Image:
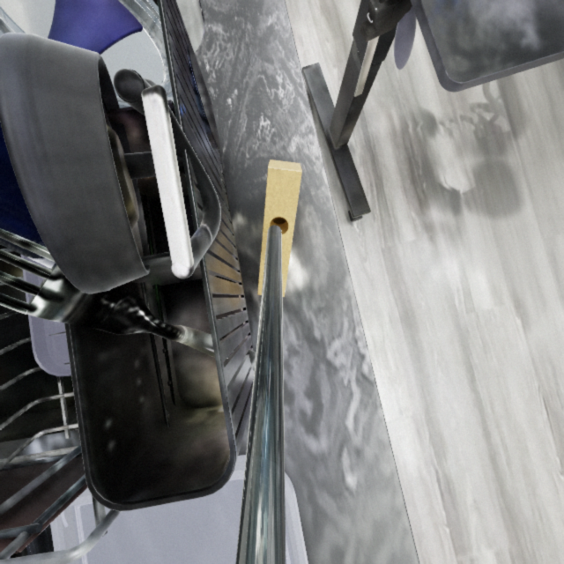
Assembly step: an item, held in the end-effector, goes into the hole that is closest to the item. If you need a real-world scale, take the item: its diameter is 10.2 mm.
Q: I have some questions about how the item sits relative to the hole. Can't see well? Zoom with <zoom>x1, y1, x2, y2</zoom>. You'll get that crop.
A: <zoom>230, 180, 330, 280</zoom>
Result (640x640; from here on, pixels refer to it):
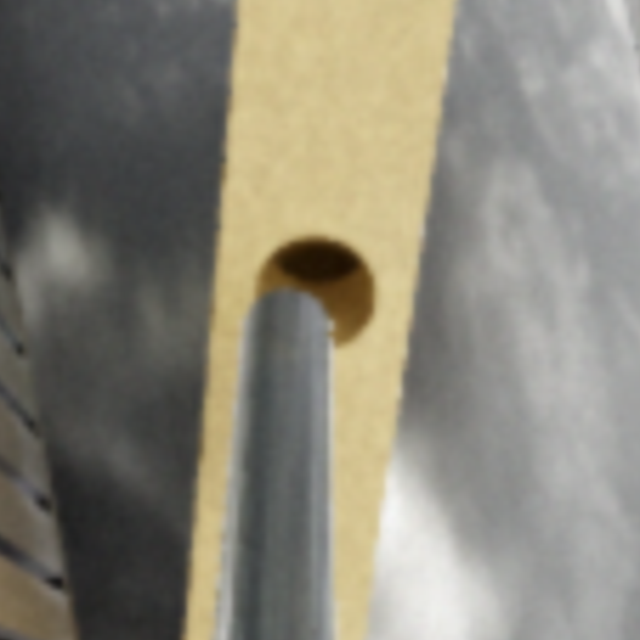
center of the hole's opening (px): (315, 295)
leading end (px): (286, 330)
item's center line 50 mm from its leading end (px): (278, 535)
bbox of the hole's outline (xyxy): [254, 236, 376, 352]
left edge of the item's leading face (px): (242, 328)
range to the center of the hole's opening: 21.5 cm
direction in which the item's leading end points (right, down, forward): [-0.01, -0.53, 0.85]
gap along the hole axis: 0.30 cm
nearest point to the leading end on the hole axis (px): (315, 304)
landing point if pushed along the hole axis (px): (287, 321)
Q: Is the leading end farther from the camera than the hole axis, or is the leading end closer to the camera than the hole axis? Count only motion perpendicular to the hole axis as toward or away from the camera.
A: farther
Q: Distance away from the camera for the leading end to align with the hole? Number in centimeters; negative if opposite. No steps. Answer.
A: -0.34
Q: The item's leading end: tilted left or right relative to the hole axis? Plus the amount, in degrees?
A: left, 0.7 degrees
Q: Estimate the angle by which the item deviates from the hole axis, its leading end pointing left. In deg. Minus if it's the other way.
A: 0.7
